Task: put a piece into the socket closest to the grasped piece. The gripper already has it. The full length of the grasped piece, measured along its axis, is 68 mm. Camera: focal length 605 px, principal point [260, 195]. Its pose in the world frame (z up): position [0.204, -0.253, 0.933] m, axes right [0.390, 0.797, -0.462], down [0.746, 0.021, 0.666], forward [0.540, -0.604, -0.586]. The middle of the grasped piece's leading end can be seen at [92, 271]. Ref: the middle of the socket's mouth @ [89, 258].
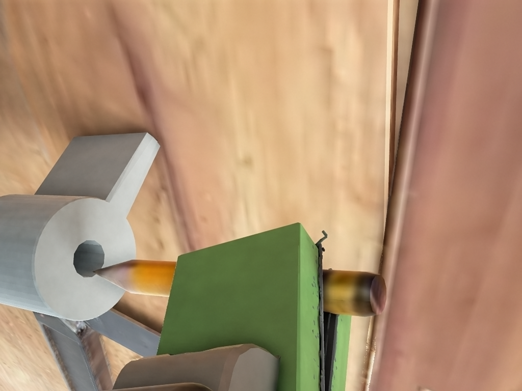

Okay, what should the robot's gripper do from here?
Tilt the piece's back end 3° down in the image, pivoting on its leading end. Move the piece 3 mm up in the image and 2 mm farther from the camera. Then slide it straight in.
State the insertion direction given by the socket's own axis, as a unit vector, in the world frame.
[0.00, -1.00, 0.00]
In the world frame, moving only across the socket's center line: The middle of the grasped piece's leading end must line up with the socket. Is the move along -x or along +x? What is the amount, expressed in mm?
0 mm
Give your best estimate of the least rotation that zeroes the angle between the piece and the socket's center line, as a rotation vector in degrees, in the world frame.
[3, 0, 0]
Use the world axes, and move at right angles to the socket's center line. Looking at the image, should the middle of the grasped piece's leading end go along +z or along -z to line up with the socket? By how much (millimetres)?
3 mm -z
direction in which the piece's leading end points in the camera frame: [-0.82, 0.02, 0.57]
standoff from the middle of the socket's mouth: 4 mm
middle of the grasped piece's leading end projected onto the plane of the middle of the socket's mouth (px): [80, 269]
